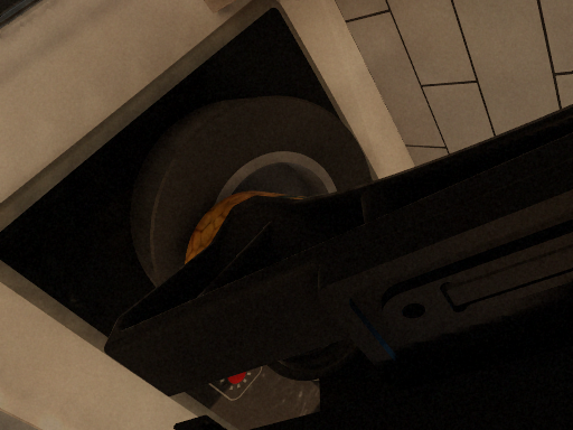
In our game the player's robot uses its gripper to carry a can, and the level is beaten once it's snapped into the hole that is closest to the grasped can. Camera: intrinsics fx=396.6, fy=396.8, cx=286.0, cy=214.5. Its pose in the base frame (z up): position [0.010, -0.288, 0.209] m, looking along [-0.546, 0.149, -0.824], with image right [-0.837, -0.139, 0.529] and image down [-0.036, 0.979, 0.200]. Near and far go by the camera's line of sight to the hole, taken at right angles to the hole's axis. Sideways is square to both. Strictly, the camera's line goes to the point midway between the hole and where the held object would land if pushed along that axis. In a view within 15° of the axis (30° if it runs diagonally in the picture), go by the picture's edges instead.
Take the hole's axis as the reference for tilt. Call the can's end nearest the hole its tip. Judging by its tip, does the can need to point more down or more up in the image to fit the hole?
up
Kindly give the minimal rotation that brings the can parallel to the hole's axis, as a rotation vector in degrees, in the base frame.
[-5, 3, 0]
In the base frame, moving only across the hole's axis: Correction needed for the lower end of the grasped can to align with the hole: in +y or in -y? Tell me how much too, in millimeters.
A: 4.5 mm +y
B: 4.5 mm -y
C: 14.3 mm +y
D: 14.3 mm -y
D
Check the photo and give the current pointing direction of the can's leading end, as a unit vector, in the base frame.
[0.05, 0.09, -0.99]
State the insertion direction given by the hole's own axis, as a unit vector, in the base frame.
[0.00, 0.00, -1.00]
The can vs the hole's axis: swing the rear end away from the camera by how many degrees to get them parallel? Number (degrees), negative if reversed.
0
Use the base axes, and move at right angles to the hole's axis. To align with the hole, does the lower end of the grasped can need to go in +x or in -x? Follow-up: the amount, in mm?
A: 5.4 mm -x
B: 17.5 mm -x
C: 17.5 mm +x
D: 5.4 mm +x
B
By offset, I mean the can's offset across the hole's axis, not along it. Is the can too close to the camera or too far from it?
Too close
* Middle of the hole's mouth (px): (281, 228)
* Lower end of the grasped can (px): (250, 259)
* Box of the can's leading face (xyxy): [184, 191, 304, 326]
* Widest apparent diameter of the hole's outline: 133 px
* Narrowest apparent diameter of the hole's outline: 109 px
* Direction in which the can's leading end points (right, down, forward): [-0.58, -0.11, 0.81]
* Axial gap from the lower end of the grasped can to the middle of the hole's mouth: 4.3 mm
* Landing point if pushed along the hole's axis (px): (246, 256)
